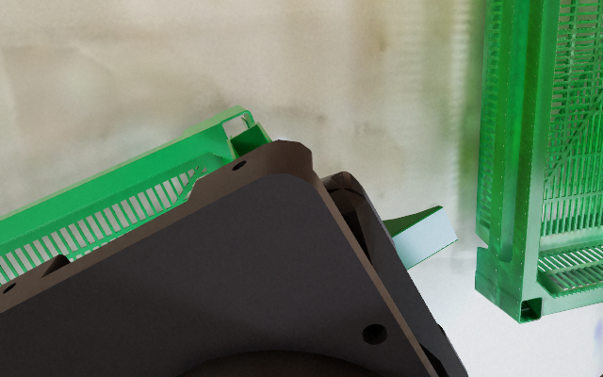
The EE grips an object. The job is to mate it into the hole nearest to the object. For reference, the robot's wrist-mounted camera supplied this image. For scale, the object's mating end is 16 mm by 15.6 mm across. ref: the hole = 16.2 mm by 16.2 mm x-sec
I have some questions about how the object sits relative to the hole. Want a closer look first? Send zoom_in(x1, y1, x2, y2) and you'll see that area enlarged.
zoom_in(200, 90, 300, 190)
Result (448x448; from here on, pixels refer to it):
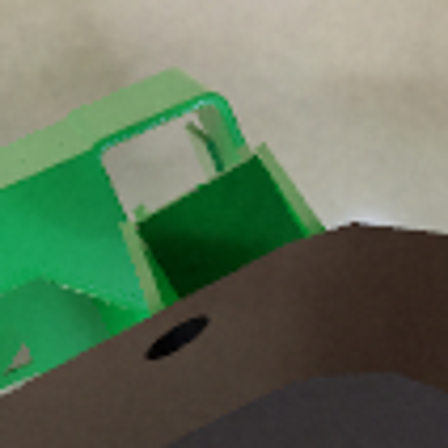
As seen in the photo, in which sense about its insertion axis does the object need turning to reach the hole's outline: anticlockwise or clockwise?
clockwise
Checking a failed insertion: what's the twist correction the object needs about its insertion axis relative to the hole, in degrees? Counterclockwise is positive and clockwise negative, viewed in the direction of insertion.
-7.2°
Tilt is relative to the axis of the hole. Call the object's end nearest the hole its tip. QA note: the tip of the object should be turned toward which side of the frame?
Left
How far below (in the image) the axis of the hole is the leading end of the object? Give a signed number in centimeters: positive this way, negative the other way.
0.28
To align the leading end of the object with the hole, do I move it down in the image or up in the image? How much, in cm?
up, 0.28 cm
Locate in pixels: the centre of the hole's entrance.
(182, 184)
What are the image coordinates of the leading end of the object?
(222, 230)
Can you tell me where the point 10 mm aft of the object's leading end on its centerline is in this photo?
(232, 250)
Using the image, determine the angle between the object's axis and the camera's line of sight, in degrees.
14.8 degrees
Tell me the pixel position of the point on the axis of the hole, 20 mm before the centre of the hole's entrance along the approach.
(213, 213)
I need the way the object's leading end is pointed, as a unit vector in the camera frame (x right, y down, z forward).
[-0.21, -0.31, 0.93]
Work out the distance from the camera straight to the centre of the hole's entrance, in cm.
30.4 cm
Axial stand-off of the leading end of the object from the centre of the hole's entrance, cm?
Can't tell exactly from nearly end-on: roughly 1.00 to 4.10 cm. A look from the side would settle it.
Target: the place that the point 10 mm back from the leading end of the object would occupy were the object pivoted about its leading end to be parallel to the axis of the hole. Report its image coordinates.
(238, 246)
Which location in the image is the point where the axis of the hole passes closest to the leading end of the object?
(208, 208)
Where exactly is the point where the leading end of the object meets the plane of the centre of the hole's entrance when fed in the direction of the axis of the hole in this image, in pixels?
(196, 206)
